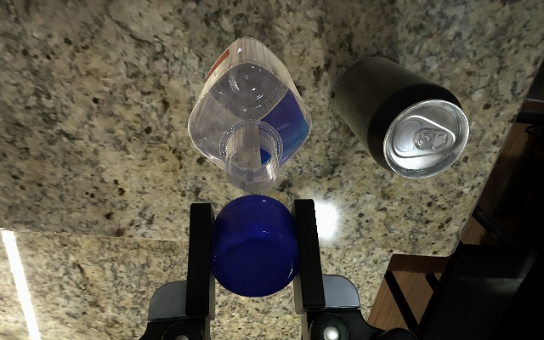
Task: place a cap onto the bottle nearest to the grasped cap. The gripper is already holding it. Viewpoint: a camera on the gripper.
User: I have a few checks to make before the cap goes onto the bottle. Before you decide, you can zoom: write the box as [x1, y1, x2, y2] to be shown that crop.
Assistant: [150, 120, 350, 320]
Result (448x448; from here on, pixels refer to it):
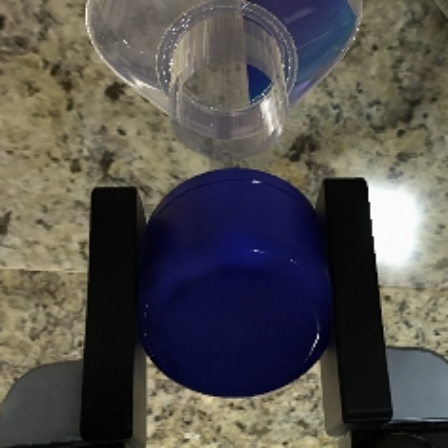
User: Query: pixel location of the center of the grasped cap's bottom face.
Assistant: (234, 244)
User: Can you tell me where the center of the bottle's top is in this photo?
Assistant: (228, 108)
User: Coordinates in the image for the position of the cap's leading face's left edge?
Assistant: (144, 249)
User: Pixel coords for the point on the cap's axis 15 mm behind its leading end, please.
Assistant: (236, 300)
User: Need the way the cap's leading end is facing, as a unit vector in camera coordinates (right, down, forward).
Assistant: [-0.07, -0.43, 0.90]
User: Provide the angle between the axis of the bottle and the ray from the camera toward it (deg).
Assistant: 28
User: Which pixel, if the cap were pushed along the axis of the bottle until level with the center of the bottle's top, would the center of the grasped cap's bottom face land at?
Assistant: (230, 148)
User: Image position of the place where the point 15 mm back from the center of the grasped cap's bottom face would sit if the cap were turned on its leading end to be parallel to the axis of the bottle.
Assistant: (236, 303)
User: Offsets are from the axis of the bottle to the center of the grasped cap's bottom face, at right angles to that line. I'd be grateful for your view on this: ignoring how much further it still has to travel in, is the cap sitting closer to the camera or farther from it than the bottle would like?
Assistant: farther
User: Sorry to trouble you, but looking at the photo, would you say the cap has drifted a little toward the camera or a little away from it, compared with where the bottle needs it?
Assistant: away
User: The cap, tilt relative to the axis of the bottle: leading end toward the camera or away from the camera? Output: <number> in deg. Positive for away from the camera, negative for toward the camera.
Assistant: 2
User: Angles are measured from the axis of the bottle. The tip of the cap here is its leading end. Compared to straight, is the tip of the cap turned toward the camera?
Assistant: No
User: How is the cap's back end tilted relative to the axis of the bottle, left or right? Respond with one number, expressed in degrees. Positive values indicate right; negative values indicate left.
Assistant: 0
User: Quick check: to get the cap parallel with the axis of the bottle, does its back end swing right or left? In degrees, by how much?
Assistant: 0°
